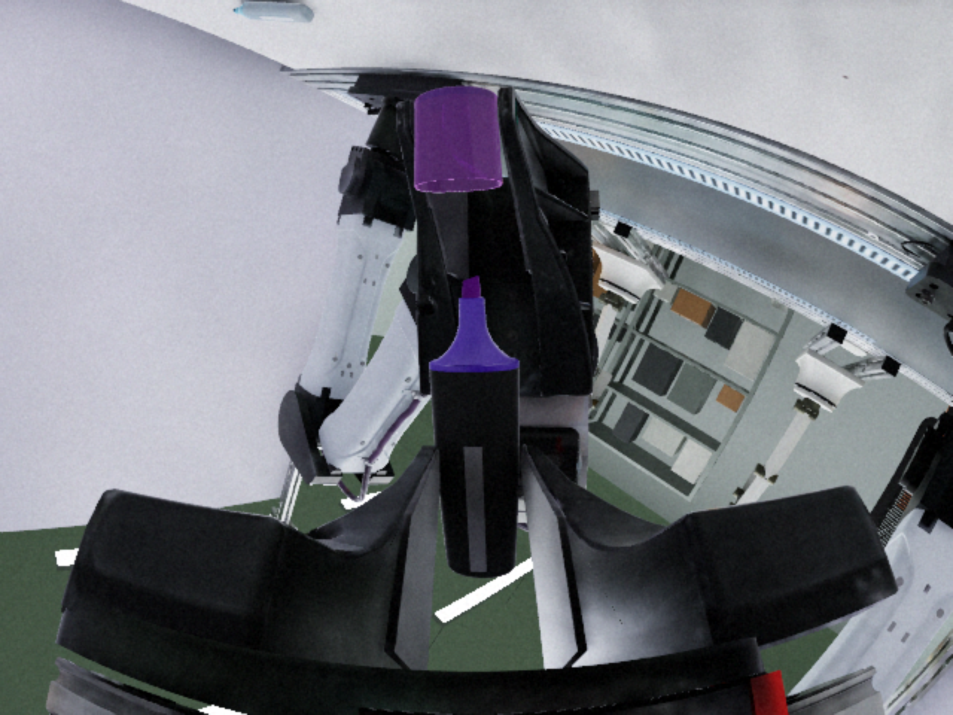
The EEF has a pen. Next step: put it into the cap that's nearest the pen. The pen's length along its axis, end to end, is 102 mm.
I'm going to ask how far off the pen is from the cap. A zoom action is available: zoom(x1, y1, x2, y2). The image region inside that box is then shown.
zoom(340, 130, 580, 370)
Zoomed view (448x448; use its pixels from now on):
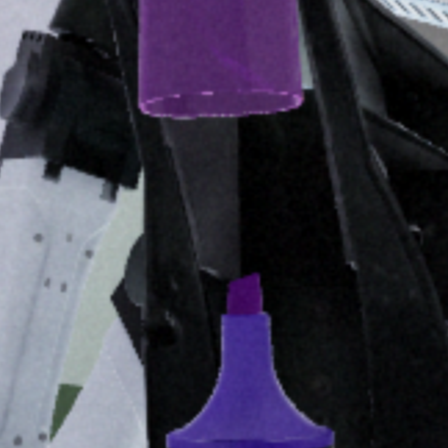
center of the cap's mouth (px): [220, 104]
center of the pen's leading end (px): [244, 273]
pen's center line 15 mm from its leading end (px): [247, 365]
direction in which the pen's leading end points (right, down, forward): [-0.03, -0.99, -0.16]
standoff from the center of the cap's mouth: 28 mm
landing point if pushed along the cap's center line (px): [239, 103]
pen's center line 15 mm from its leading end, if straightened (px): [247, 366]
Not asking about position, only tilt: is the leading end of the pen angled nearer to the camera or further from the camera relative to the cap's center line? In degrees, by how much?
2° nearer
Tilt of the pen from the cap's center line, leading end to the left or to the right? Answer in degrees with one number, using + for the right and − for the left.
0
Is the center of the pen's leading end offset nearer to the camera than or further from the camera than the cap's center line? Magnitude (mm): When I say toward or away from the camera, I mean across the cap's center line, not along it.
1 mm nearer
